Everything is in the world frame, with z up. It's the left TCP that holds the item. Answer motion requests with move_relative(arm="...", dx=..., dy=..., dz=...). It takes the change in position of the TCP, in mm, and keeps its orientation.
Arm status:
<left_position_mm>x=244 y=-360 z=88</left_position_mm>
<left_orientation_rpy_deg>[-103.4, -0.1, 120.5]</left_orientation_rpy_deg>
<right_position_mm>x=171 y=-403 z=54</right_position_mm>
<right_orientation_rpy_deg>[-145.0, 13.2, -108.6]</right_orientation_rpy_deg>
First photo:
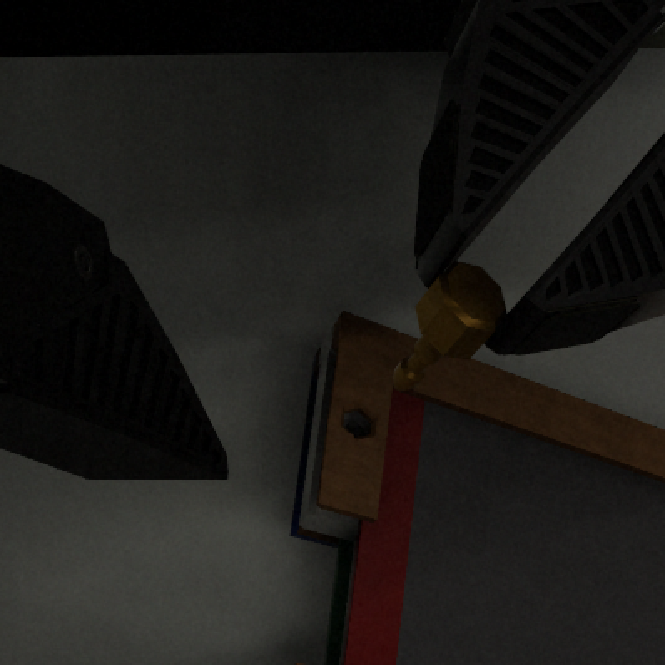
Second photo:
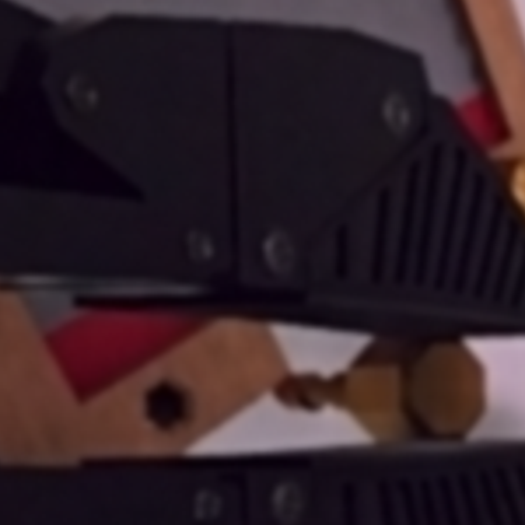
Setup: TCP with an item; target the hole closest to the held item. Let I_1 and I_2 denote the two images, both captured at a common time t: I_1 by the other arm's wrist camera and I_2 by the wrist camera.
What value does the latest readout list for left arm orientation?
[-103.4, -0.1, 120.5]
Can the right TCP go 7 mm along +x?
move_relative(arm="right", dx=7, dy=0, dz=0)
